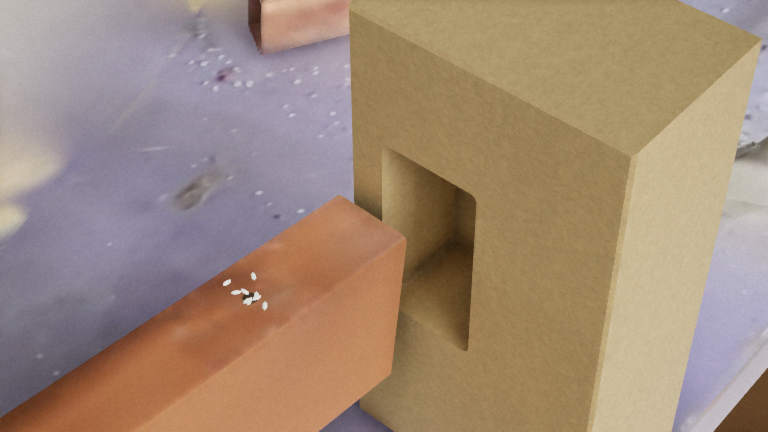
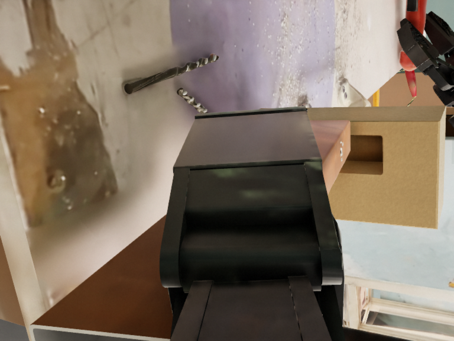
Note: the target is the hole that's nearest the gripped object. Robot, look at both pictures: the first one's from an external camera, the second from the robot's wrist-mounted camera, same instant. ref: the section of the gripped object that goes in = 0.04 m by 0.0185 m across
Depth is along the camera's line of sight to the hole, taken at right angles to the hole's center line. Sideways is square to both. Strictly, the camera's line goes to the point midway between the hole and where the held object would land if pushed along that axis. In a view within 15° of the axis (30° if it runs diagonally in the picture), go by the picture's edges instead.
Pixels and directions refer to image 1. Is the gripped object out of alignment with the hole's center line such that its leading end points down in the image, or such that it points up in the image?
down

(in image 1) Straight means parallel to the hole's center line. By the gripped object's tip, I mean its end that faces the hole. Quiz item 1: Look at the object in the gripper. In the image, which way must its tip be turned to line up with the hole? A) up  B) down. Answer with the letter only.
A

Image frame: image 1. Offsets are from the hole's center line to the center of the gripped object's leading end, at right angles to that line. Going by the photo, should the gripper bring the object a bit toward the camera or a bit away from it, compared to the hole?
A bit toward the camera, 18.5 mm.

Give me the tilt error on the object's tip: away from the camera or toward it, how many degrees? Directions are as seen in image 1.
Away from the camera, 5°

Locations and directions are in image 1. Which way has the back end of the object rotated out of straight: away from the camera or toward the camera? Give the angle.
Toward the camera, 5°
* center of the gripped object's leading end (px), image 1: (364, 287)
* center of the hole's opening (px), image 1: (426, 252)
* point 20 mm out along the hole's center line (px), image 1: (359, 310)
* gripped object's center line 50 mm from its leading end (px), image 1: (184, 419)
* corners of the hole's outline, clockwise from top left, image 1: (381, 143), (476, 197), (467, 353), (382, 299)
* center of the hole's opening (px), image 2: (342, 154)
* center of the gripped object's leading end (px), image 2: (314, 136)
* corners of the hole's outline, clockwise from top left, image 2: (304, 134), (382, 135), (383, 175), (306, 171)
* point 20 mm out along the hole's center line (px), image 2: (333, 164)
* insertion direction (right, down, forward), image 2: [0.46, -0.32, 0.83]
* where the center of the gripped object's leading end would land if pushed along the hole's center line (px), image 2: (317, 133)
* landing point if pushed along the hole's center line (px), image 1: (381, 273)
